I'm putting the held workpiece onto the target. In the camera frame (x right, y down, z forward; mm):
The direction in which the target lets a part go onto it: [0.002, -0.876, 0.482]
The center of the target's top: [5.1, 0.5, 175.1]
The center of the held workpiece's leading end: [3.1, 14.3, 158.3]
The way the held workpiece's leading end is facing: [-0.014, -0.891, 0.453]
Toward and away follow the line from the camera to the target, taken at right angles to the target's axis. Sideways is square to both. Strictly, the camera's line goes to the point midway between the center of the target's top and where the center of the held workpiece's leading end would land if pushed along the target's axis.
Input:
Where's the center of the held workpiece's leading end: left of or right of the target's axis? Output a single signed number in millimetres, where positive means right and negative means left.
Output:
-2

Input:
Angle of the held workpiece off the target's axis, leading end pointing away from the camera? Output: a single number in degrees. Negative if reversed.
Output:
-2

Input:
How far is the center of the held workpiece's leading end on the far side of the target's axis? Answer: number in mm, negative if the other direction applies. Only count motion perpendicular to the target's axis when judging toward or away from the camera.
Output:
-8

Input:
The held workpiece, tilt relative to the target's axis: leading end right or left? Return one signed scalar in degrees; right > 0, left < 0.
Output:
-1
